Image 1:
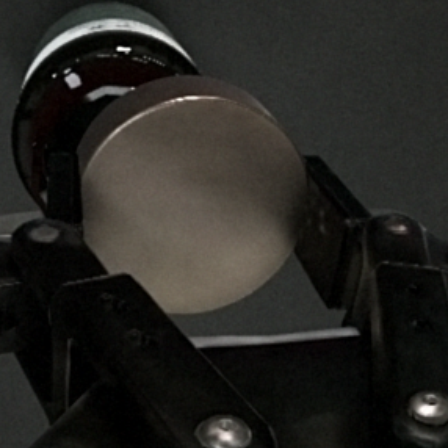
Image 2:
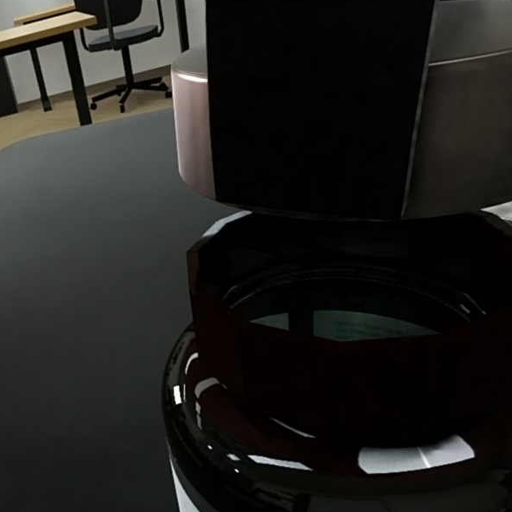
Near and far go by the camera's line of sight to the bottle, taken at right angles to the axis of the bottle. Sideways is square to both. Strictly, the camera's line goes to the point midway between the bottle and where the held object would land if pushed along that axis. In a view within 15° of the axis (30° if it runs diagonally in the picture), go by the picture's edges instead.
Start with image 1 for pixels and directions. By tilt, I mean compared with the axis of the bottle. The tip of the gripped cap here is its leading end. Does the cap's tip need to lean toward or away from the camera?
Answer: It needs to lean away from the camera.
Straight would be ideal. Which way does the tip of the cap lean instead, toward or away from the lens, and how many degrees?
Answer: Toward the lens, 3°
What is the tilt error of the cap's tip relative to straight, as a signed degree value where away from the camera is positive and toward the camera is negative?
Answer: -3°
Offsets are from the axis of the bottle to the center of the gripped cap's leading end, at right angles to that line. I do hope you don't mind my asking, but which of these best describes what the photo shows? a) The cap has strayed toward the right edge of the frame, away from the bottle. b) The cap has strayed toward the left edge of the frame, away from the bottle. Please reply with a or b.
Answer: a
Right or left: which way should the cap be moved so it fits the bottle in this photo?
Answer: left
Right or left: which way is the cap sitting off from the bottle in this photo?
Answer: right
